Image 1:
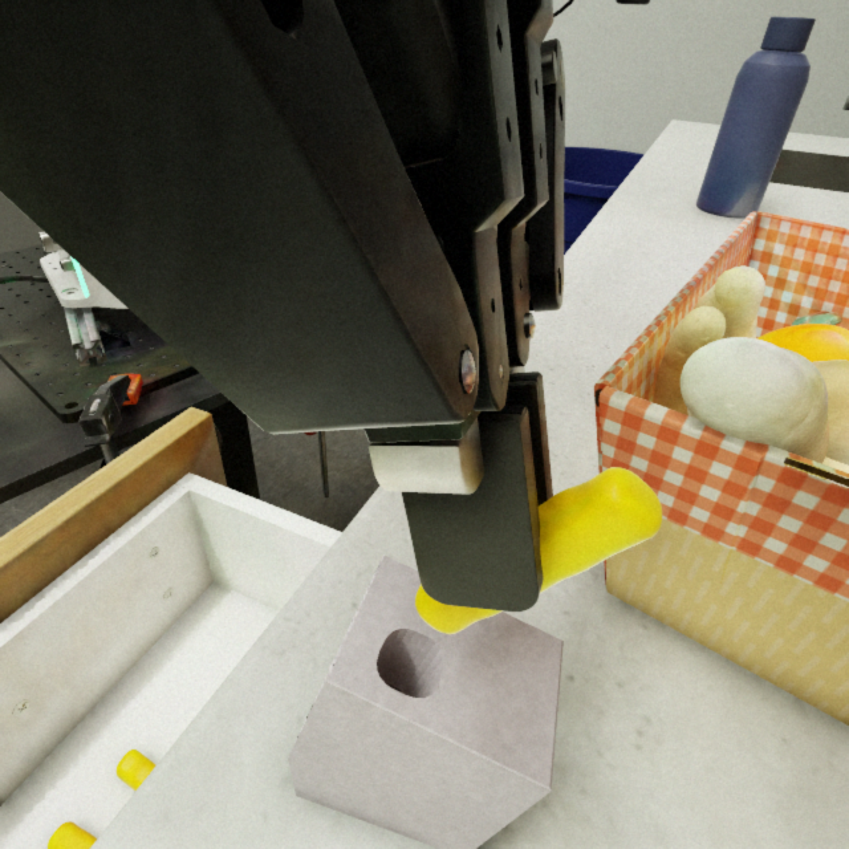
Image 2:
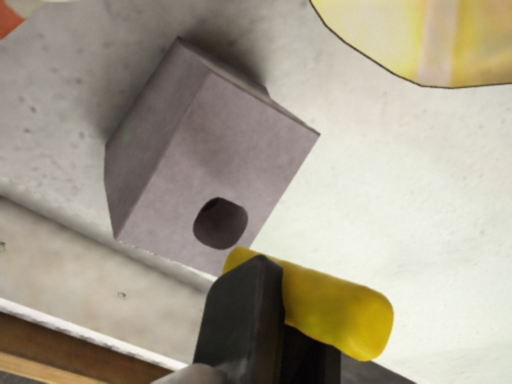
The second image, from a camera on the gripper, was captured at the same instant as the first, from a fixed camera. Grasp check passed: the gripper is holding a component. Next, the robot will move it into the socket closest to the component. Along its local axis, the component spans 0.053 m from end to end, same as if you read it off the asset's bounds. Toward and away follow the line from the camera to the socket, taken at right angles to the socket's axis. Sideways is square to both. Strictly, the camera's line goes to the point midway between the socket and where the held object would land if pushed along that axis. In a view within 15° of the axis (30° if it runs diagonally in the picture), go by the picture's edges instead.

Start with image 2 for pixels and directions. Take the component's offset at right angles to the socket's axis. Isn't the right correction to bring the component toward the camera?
Yes
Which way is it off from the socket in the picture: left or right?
Left
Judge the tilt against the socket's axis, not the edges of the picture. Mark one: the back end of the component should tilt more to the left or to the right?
left
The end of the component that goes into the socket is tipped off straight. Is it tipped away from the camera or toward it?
away
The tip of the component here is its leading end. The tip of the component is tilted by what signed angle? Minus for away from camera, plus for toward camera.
-12°
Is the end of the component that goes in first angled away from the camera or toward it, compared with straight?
away
